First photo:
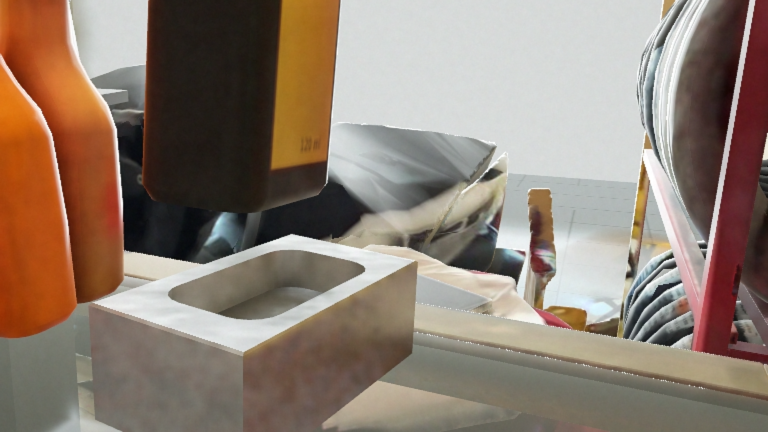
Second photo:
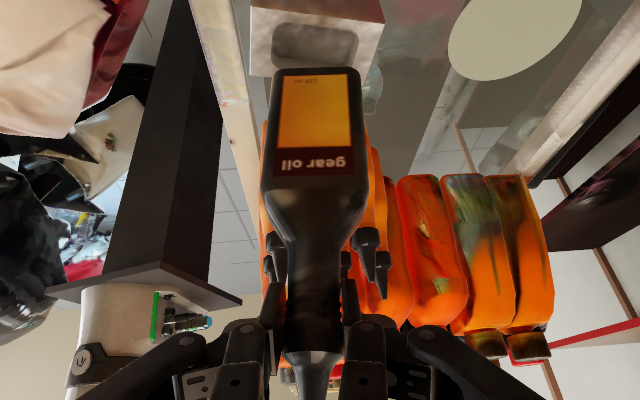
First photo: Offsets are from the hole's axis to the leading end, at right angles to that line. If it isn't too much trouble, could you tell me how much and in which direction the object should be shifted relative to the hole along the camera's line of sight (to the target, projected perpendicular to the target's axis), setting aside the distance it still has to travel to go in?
5 mm toward the camera
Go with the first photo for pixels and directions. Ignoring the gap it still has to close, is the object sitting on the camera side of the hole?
No
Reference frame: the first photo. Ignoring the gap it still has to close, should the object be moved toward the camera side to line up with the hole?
Yes
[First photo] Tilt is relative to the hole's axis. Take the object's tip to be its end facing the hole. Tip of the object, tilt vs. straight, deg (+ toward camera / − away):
3°
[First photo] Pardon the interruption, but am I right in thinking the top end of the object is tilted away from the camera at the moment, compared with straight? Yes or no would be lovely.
Yes
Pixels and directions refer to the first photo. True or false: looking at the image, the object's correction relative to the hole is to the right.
True
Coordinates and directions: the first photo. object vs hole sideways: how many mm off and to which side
9 mm, left
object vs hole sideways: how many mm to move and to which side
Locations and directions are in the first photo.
9 mm, right
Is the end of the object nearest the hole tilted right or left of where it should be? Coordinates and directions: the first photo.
left
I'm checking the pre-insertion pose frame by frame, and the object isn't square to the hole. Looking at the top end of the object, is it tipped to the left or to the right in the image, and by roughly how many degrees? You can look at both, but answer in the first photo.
To the right, about 3°
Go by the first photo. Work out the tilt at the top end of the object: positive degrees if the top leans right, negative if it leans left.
+3°
